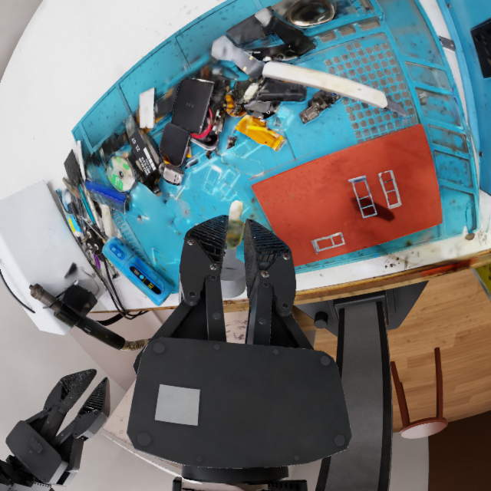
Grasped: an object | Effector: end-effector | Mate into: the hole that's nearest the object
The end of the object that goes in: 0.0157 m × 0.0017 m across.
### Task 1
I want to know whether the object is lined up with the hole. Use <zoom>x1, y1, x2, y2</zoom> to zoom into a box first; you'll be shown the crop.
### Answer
<zoom>180, 180, 290, 290</zoom>
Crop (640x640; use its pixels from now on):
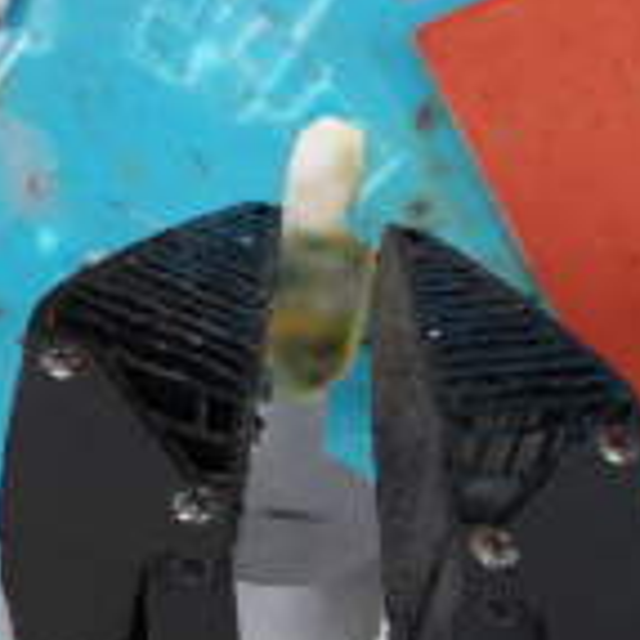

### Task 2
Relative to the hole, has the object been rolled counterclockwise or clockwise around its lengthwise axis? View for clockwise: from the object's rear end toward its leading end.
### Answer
Counterclockwise

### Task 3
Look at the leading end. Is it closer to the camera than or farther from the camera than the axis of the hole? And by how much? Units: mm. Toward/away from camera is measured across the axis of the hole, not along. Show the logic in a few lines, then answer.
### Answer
Leading end at [301, 401], hole at [279, 513]
Gap along the axis ≈ 18.8 mm
Pushed straight in, it lands at [295, 501]
Its miss has a component of 13.0 px farther from the camera
Scale that way ≈ 3.92 px/mm
Offset = 13.0 / 3.92 = 3.3 mm
Answer: Farther, 3.3 mm

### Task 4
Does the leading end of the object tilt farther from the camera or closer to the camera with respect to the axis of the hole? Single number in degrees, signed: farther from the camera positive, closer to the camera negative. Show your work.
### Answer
If it were straight, the object would be seen about 56° from end-on
It's seen about 59° from end-on
Its rear end leans 59 - 56 = 3° farther from the camera, so its leading end points closer to the camera
Answer: -3

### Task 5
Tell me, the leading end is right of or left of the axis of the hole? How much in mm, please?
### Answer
Right, 2.4 mm
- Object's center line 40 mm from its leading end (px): [319, 151]
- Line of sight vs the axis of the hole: 52°
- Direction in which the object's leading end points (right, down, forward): [-0.09, 0.86, 0.50]
